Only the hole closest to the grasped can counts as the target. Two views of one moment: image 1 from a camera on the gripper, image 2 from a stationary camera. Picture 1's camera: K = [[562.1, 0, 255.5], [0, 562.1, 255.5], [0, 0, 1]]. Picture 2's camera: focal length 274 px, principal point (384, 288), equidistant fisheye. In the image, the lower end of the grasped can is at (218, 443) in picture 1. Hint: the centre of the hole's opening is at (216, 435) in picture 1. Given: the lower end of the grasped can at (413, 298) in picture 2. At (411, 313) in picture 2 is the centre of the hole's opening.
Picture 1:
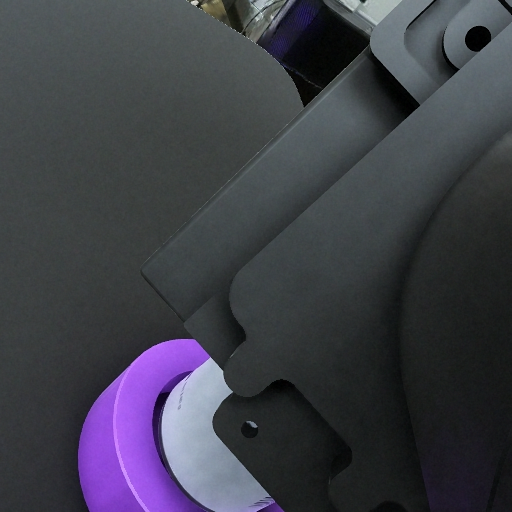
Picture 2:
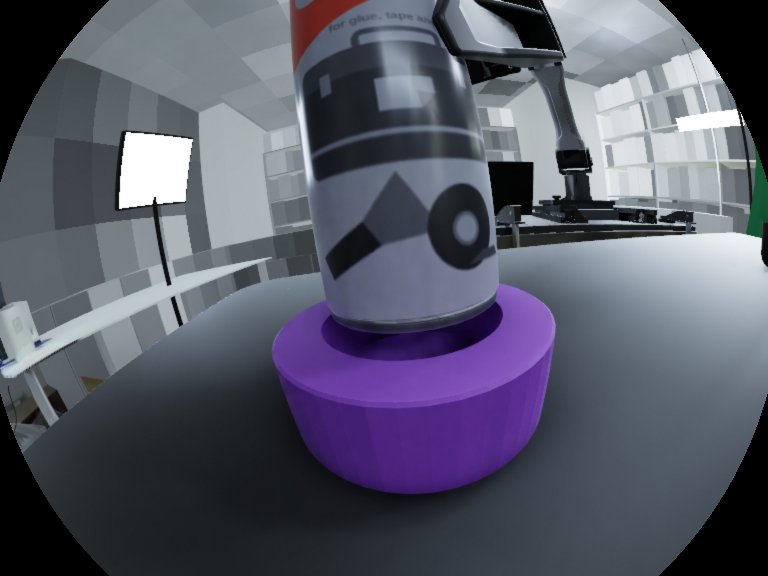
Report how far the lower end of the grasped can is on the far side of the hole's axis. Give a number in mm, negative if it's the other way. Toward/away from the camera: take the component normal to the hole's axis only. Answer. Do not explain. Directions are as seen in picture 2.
5
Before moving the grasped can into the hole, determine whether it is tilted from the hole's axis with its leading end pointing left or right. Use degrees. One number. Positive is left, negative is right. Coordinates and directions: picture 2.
-1.1
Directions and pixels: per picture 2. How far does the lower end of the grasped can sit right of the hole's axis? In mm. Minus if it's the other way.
1
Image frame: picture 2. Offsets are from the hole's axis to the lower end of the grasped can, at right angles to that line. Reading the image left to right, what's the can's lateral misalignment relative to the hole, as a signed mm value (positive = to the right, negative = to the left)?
+1 mm
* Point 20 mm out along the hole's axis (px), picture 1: (247, 412)
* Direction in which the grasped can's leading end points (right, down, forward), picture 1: [-0.61, 0.57, 0.55]
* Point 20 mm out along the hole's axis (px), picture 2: (403, 246)
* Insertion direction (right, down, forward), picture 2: [0.13, 0.96, 0.26]
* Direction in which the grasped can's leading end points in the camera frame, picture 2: [0.15, 0.96, 0.25]
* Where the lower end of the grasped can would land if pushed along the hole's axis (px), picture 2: (414, 307)
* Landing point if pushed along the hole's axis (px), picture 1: (214, 446)
